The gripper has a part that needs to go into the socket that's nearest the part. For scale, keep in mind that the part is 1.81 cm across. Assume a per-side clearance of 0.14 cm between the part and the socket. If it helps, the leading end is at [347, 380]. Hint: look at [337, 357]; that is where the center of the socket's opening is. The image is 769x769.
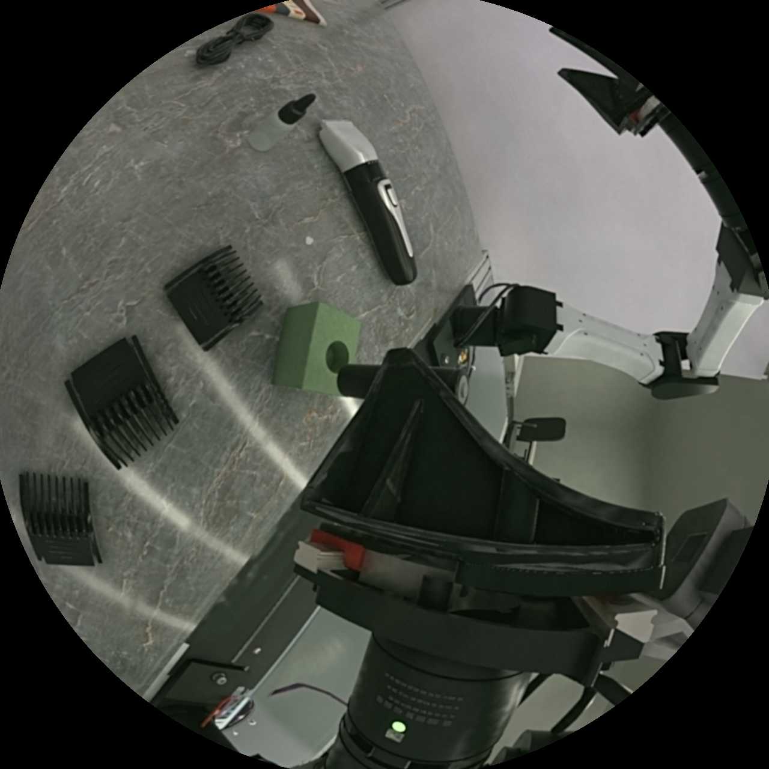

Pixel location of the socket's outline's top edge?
[338, 340]

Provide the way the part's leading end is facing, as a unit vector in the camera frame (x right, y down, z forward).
[-0.82, -0.07, 0.56]

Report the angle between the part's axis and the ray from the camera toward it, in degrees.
48

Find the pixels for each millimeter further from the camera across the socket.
1.1

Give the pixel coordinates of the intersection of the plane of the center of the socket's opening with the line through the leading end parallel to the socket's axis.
[322, 377]

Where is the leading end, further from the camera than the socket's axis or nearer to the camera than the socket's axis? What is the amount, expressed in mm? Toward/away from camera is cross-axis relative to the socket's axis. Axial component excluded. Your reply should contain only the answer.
12.1 mm nearer

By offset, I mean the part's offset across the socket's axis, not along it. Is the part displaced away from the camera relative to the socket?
No

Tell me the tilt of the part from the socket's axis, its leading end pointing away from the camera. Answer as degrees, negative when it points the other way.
-1
